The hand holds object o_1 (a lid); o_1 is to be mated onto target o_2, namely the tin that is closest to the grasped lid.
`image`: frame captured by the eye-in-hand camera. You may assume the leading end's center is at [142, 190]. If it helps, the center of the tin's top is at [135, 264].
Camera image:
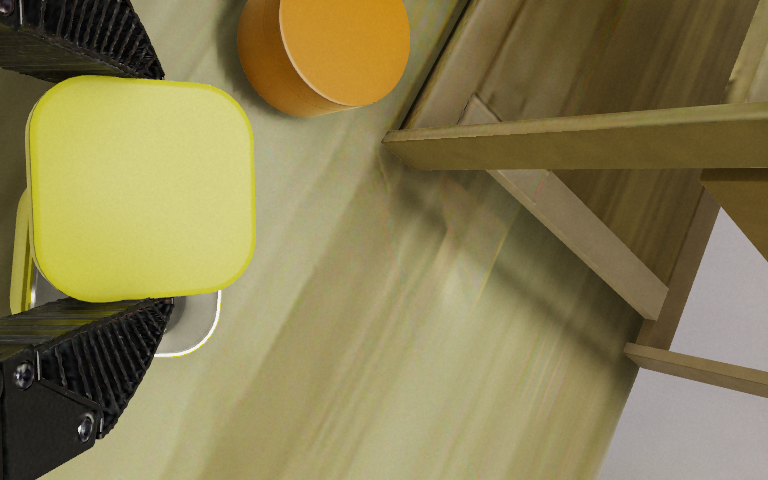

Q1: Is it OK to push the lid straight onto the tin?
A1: No. Tilt the lid's tail end 3° right, pivoting on its leading end. Twist it 6° clockwise, as seen from its tail end. Move the lid 1.3 mm right and 20.7 mm down in the image. Then slide it straight on.
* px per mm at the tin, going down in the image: 3.5
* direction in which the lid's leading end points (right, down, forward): [-0.53, -0.05, 0.85]
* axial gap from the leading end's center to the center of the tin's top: 12.8 mm
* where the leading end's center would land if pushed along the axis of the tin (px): [129, 191]
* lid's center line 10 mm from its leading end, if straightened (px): [154, 189]
